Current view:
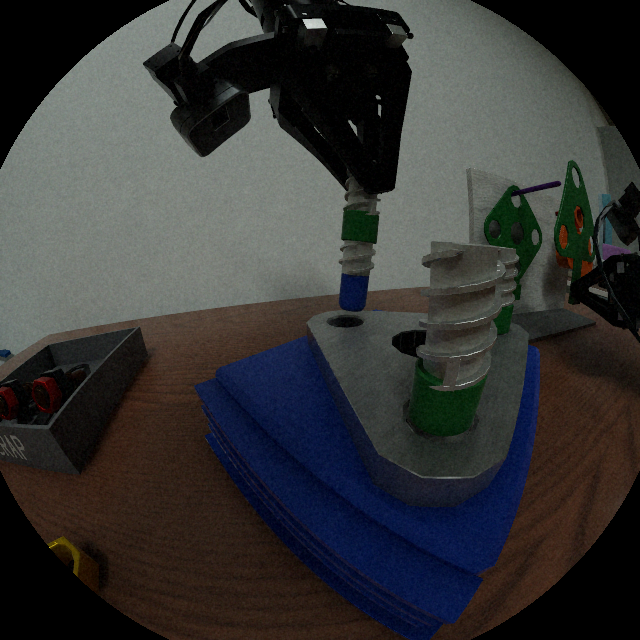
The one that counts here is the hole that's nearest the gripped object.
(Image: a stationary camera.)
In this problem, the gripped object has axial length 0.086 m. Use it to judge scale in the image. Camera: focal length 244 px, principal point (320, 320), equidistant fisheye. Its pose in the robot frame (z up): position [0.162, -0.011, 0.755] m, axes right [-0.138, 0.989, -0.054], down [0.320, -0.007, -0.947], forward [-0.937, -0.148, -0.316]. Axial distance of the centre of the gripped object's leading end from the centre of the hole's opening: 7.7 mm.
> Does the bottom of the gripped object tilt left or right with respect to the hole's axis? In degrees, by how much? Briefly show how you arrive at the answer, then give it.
Bottom at (351, 308)
50 mm back along its center line: (360, 222)
If it were straight, that would be at (348, 221)
The difference has a component of 12.1 px right
At about 1.82 px/mm, that's 12.1 / 1.82 = 6.6 mm
Its top leans asin(6.6 / 50) = 8° that way, so its bottom points left
Answer: 8 degrees left
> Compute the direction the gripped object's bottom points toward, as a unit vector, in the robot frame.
[0.04, -0.13, -0.99]
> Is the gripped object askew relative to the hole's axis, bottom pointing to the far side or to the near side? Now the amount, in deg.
2 degrees to the near side
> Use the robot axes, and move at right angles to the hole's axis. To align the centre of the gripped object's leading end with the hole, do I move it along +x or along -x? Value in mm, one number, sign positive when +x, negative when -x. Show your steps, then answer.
Move right ≈ -3.3 mm, along [-0.03, 1.00, 0.00]
Move to the far side ≈ 1.6 mm, along [-1.00, -0.03, 0.00]
x: -3.3 × -0.03 + 1.6 × -1.0 = -1.5 mm
Answer: -1.5
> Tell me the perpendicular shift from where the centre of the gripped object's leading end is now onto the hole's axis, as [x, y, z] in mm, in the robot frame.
[-1.5, -3.4, 0.0]
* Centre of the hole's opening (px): (346, 320)
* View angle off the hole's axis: 71 degrees
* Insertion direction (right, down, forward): [0.05, 0.95, 0.32]
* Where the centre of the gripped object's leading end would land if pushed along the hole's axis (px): (351, 321)
